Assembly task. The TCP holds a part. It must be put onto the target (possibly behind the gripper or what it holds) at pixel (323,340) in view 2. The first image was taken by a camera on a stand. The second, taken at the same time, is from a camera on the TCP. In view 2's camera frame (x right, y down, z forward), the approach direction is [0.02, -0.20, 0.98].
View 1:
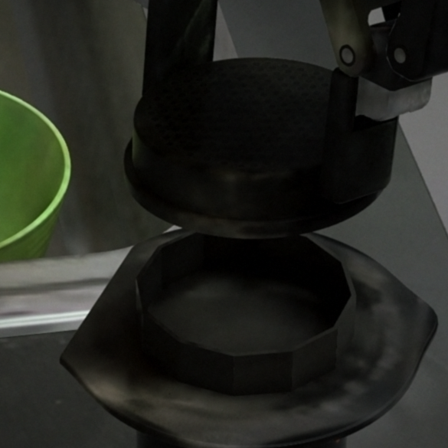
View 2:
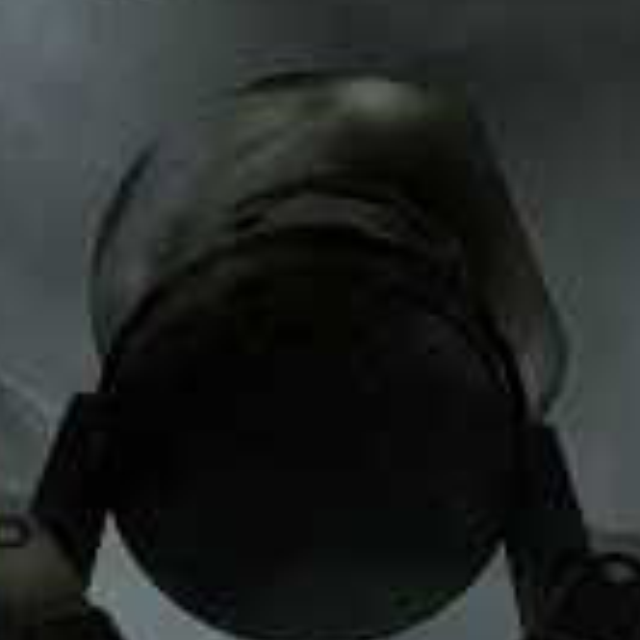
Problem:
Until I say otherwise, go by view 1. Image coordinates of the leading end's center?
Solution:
(256, 169)
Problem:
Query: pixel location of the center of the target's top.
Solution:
(246, 286)
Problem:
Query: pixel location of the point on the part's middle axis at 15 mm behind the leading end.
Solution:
(256, 123)
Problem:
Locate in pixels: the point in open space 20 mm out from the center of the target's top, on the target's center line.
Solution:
(247, 230)
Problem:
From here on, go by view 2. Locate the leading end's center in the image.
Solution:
(311, 431)
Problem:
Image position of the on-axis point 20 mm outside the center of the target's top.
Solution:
(315, 374)
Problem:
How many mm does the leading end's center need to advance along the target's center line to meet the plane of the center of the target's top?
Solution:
39 mm
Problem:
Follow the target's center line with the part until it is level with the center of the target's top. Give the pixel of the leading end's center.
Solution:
(326, 358)
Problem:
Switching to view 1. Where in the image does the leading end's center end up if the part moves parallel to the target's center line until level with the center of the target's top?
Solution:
(253, 279)
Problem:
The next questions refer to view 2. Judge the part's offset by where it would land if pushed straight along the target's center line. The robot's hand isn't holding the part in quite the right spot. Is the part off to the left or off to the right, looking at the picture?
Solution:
It's off to the right.
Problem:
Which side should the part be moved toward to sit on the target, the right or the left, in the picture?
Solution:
left
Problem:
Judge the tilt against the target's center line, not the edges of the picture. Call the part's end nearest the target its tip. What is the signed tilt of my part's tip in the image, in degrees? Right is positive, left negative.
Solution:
-5°
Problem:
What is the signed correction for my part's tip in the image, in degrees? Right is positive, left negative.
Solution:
5°
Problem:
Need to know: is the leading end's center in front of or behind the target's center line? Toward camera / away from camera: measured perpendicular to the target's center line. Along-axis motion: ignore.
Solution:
Behind
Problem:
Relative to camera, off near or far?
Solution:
Far
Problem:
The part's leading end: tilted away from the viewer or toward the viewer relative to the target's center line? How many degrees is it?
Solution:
0 degrees
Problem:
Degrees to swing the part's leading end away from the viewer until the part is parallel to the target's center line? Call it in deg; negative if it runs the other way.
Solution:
0
